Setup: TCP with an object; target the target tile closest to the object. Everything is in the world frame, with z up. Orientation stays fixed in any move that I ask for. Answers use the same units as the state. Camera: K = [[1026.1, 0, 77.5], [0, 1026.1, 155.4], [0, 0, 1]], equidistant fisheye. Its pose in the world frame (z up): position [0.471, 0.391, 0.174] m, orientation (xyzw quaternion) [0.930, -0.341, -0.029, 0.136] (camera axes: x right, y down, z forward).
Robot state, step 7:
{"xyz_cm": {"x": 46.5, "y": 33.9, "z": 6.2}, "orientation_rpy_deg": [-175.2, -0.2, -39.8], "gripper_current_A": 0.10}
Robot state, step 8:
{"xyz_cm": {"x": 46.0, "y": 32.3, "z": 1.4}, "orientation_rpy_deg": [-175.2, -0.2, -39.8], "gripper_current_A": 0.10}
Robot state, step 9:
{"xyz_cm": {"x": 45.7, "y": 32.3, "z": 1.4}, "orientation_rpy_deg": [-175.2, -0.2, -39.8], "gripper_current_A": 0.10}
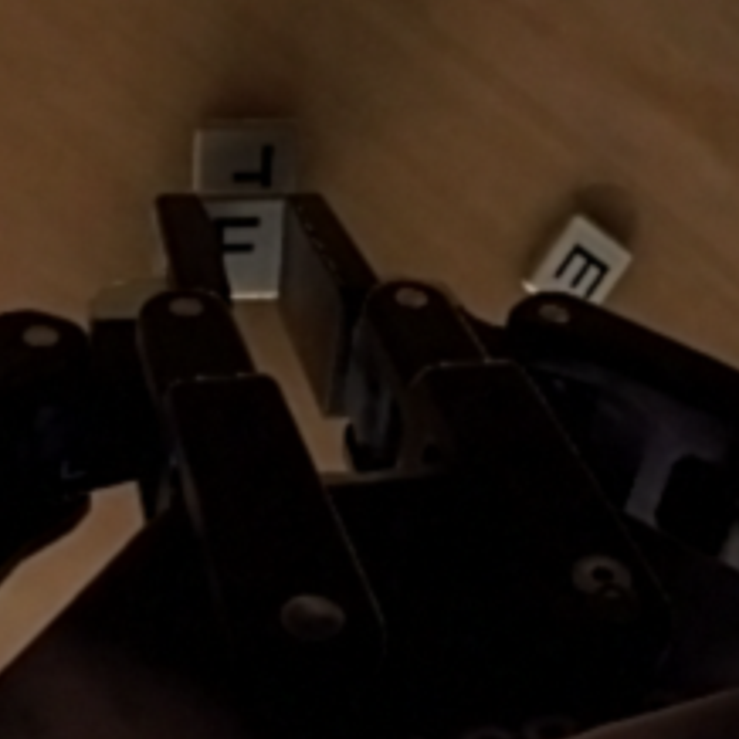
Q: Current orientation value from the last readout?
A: [-175.2, -0.2, -39.8]
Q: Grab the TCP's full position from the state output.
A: {"x": 45.7, "y": 32.3, "z": 1.4}
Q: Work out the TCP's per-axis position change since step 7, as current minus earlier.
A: {"x": -0.8, "y": -1.6, "z": -4.8}
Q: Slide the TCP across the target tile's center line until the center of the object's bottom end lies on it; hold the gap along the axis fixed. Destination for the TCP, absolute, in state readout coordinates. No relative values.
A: {"x": 46.6, "y": 32.8, "z": 1.4}
